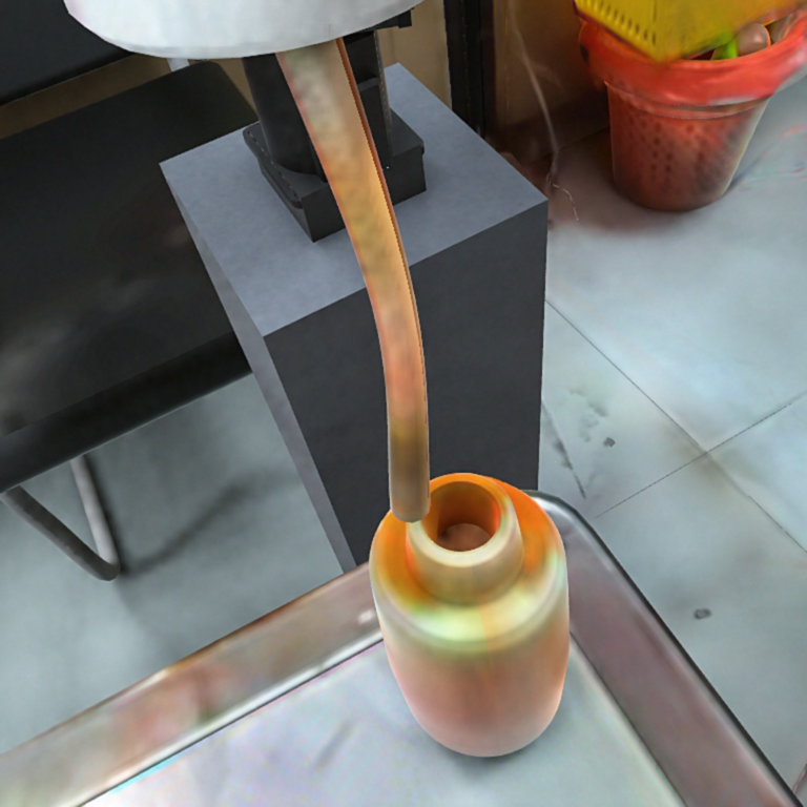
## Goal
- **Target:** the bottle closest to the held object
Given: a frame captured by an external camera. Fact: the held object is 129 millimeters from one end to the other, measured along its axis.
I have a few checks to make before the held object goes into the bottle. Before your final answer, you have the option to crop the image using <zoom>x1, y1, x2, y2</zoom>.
<zoom>270, 390, 580, 700</zoom>
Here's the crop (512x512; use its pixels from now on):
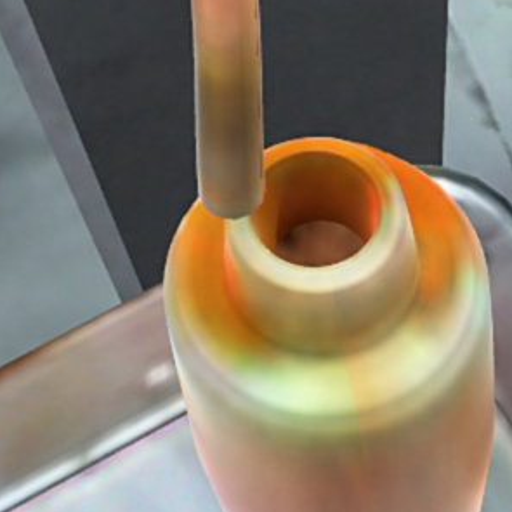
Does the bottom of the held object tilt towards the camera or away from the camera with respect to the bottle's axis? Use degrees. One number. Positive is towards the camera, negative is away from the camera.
5
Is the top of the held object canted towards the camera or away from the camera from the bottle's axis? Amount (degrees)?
5° away
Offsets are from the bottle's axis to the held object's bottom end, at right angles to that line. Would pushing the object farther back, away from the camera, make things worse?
No
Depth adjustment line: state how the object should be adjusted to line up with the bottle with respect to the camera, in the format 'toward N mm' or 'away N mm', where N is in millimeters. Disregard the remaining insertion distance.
away 4 mm
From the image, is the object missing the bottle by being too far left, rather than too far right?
Yes
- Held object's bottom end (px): (233, 195)
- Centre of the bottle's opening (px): (314, 209)
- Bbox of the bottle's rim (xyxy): [250, 153, 378, 266]
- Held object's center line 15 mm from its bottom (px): (215, 111)
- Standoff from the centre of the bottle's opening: 13 mm
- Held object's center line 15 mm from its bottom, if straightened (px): (215, 121)
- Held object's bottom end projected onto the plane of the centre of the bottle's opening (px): (246, 251)
